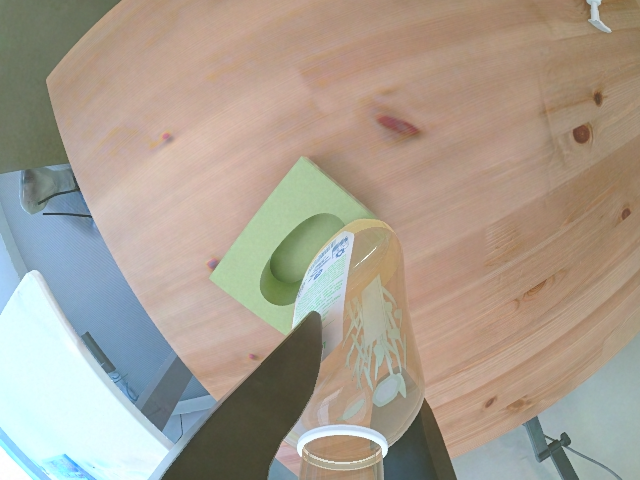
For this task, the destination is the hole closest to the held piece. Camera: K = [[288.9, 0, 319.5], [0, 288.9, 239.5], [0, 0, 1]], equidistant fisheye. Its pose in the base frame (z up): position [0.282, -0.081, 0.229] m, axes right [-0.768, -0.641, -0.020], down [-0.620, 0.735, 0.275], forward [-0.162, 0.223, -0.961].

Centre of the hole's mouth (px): (301, 262)
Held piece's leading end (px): (345, 261)
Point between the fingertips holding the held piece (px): (347, 361)
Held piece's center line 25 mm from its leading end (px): (346, 279)
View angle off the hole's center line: 21°
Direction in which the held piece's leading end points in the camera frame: [0.07, -0.34, 0.94]
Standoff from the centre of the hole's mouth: 5.4 mm
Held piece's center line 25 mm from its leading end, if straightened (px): (348, 276)
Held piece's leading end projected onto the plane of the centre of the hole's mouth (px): (345, 258)
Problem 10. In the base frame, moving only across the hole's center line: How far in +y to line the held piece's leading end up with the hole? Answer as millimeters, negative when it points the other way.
20.8
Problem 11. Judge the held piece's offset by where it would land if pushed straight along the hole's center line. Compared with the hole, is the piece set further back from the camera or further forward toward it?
Further forward
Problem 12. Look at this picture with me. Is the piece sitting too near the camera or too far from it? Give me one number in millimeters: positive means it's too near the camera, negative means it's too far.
+3.4 mm
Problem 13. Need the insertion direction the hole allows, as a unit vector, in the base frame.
[0.00, 0.00, -1.00]
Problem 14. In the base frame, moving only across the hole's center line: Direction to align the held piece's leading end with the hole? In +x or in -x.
+x
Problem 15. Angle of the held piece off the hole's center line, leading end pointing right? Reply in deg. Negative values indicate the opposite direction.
3
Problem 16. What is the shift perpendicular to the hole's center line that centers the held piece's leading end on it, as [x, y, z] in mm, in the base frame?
[20.5, 20.8, 0.0]
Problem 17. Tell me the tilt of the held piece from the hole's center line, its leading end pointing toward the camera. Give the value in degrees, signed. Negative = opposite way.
4
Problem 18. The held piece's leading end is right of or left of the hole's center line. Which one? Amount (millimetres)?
29.0 mm right
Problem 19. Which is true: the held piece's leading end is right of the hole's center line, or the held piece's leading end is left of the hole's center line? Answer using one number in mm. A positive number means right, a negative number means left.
29.0
